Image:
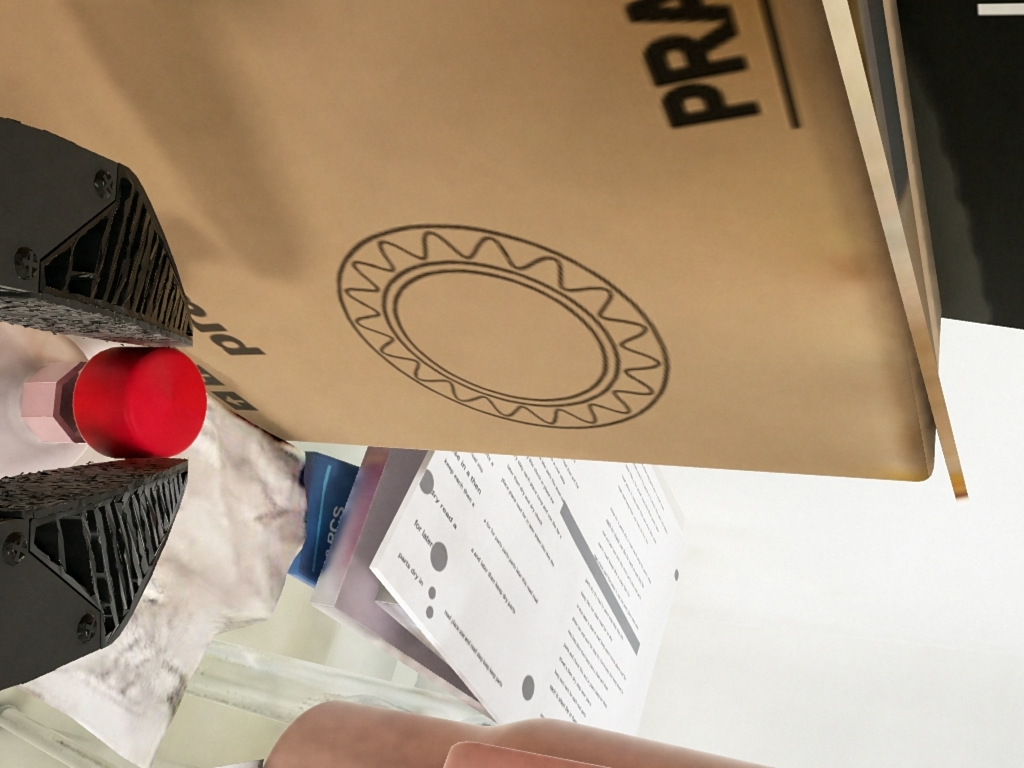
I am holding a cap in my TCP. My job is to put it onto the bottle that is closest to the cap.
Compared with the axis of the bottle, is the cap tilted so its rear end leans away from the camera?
yes

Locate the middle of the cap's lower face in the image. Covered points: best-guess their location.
(115, 402)

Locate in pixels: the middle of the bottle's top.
(93, 402)

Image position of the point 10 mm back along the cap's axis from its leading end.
(151, 402)

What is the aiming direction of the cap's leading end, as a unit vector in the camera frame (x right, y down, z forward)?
[-0.93, 0.01, 0.37]

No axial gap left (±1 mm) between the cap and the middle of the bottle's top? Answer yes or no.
no

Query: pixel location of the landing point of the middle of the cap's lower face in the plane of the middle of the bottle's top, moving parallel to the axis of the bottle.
(94, 402)

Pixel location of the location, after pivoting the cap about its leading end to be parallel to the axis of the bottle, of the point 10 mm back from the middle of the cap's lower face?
(145, 402)

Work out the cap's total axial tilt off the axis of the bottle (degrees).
9
